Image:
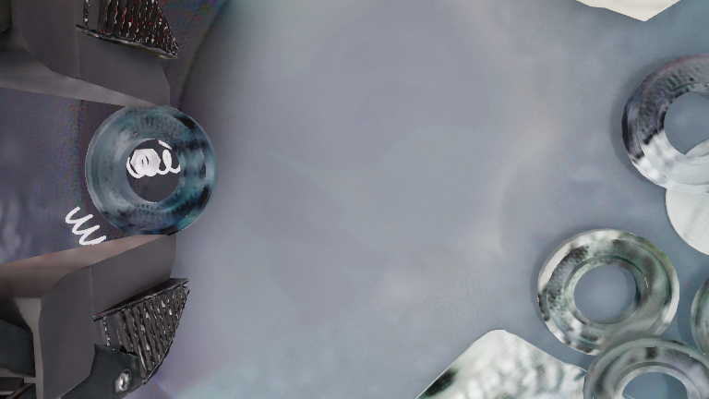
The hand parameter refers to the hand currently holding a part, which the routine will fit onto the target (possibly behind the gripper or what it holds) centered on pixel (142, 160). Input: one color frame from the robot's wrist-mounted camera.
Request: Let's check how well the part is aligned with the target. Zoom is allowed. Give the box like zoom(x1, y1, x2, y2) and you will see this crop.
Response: zoom(40, 40, 250, 250)
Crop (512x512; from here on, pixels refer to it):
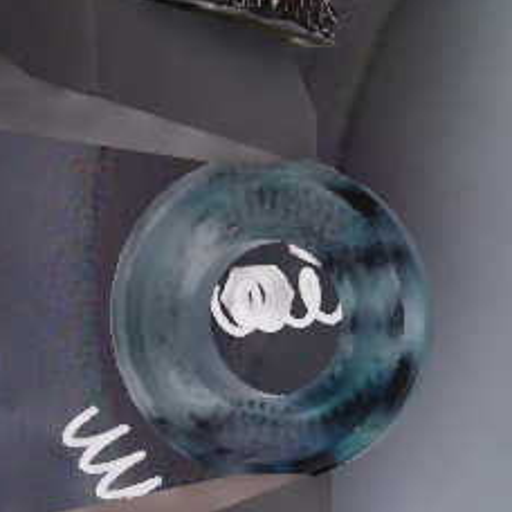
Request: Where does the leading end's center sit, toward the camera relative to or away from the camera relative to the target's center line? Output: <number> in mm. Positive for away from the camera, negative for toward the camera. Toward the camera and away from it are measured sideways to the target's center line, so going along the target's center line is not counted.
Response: -8.4
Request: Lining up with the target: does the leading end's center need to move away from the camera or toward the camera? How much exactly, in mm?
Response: Away, 8.4 mm
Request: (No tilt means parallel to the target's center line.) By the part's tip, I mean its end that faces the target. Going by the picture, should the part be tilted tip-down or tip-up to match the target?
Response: tip-up
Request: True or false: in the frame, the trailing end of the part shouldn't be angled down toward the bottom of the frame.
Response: False
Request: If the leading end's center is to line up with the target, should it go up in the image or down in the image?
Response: Up
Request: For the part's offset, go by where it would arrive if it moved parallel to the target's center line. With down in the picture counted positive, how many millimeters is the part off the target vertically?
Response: 3.8 mm
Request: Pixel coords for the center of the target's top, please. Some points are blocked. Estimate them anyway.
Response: (249, 294)
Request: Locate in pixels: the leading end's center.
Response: (283, 319)
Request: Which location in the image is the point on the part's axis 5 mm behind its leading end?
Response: (266, 318)
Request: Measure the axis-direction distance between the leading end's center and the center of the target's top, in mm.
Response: 6.0 mm
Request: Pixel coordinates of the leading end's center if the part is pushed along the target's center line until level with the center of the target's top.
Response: (302, 318)
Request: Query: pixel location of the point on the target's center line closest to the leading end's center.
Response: (228, 294)
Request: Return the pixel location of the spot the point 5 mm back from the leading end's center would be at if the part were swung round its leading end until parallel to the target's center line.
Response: (265, 319)
